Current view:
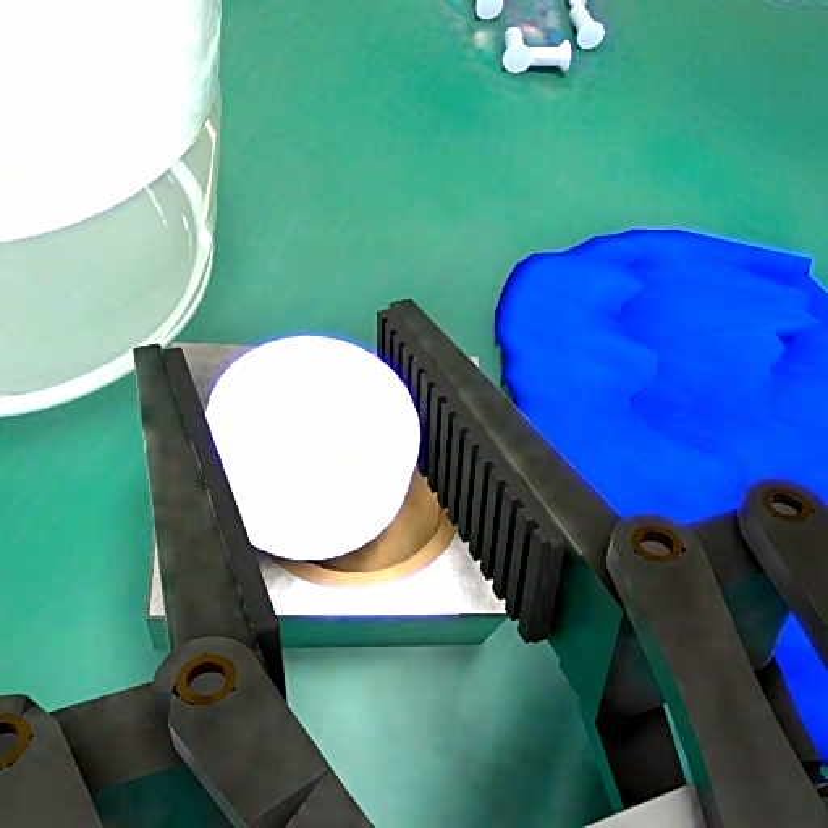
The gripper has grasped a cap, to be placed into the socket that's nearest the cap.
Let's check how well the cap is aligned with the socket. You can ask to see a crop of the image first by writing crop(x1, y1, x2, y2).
crop(70, 230, 560, 720)
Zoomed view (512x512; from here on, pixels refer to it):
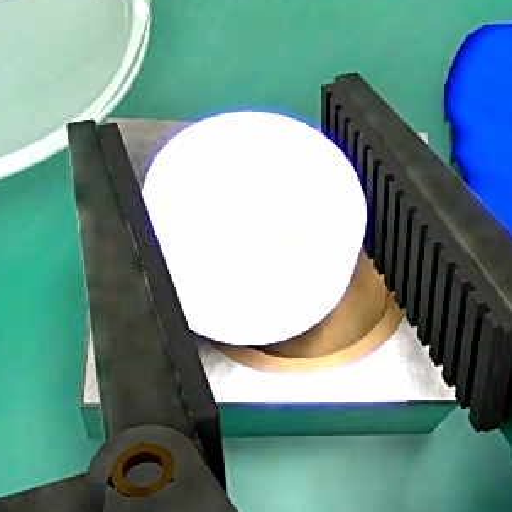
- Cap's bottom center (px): (249, 247)
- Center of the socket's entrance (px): (296, 259)
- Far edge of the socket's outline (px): (315, 172)
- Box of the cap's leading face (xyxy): [140, 157, 351, 347]
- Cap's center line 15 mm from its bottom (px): (256, 204)
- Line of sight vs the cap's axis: 26.6 deg
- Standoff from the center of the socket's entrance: 5.7 mm
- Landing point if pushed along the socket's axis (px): (246, 261)

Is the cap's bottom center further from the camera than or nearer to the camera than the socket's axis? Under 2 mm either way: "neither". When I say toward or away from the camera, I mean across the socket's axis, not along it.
Nearer

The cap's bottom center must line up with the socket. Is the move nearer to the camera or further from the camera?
Further
